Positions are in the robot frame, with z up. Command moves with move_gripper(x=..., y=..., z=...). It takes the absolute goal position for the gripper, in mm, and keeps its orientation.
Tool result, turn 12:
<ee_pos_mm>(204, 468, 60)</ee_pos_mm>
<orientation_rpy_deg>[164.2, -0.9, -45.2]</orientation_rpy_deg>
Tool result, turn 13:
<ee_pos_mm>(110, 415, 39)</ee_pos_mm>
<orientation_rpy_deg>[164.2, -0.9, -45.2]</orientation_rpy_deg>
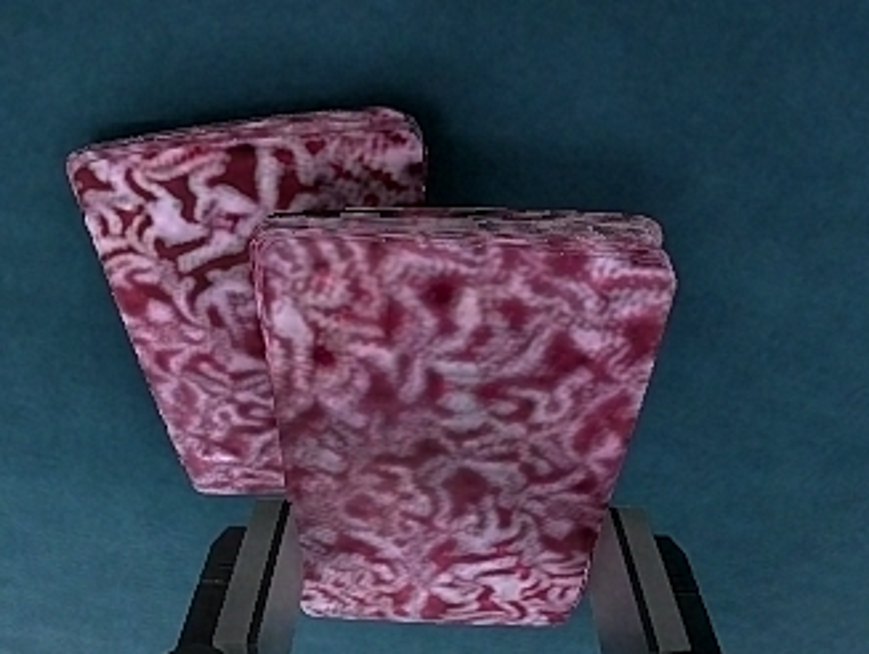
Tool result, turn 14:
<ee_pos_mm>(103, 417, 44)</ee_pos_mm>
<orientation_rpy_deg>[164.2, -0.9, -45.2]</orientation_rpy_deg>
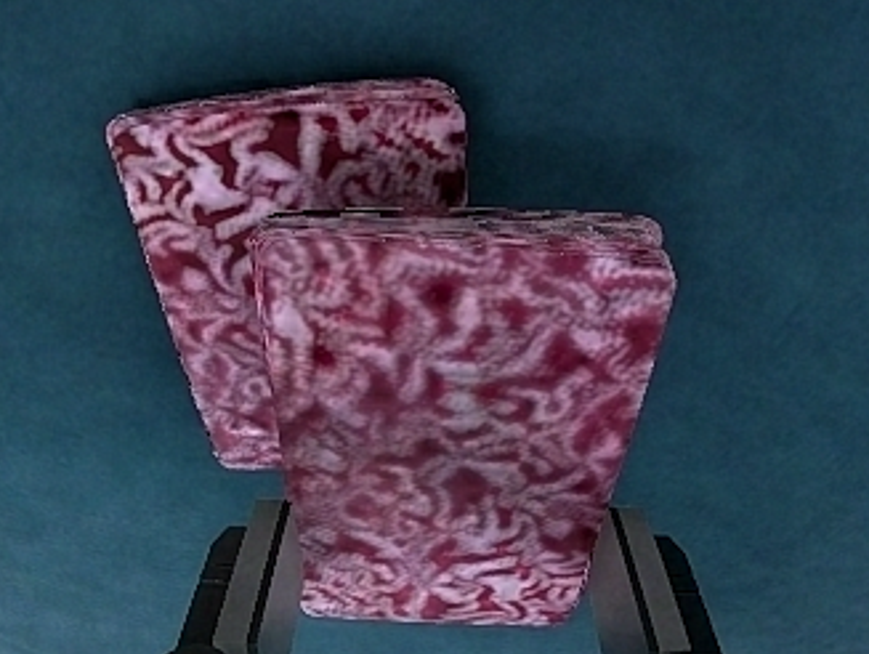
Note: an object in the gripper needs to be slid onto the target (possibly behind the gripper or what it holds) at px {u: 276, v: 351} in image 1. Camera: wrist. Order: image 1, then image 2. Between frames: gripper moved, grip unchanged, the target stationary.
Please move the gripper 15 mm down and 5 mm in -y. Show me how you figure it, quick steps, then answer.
Now at (103, 417, 44)
Move by (0, -5, -15)
x: 103 + 0 = 103
y: 417 - 5 = 412
z: 44 - 15 = 29
Answer: move_gripper(x=103, y=412, z=29)

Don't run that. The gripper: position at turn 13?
(110, 415, 39)
